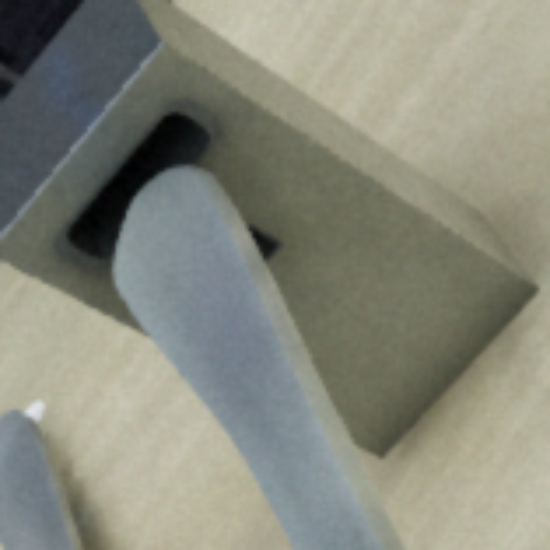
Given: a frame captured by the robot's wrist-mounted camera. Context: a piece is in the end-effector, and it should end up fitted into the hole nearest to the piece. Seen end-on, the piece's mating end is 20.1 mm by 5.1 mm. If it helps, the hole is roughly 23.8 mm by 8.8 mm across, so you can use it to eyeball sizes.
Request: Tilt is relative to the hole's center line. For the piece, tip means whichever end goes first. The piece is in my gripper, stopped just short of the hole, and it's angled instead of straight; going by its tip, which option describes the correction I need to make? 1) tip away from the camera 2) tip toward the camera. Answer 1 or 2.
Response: 1

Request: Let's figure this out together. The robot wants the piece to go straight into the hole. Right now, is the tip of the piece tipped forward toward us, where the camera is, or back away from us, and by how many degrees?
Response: Forward toward us, 3 degrees.

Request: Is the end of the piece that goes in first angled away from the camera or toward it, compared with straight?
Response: toward

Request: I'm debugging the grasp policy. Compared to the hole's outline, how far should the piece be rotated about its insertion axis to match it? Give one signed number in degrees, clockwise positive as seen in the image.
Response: 7°

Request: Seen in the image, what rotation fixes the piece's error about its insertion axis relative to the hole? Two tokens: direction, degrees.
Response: clockwise 7

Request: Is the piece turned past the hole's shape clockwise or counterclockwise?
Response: counterclockwise
